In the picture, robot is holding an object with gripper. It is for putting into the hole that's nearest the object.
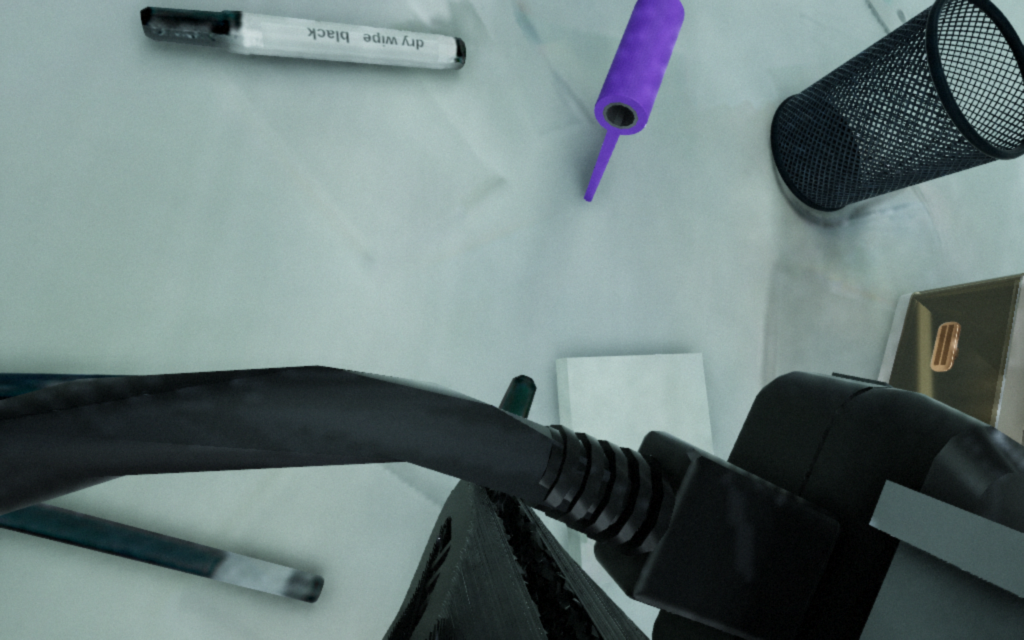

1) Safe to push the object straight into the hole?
No. Move the object 1.7 mm left and 6.1 mm away from the camera. Then slide it straight in.
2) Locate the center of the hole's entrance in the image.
(620, 116)
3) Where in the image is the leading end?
(526, 377)
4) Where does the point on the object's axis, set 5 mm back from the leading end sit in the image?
(521, 392)
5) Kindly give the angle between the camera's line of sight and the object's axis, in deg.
77.9°
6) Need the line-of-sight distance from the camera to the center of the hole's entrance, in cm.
21.9 cm
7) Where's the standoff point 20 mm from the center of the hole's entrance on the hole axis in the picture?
(604, 157)
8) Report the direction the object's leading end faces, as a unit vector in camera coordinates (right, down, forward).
[0.36, -0.88, 0.30]
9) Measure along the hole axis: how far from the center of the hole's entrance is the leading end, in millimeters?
110.4 mm
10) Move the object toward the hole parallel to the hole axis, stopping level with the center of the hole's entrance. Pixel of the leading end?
(628, 106)
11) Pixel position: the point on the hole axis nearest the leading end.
(520, 379)
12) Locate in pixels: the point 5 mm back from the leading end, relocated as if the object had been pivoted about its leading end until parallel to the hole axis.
(521, 392)
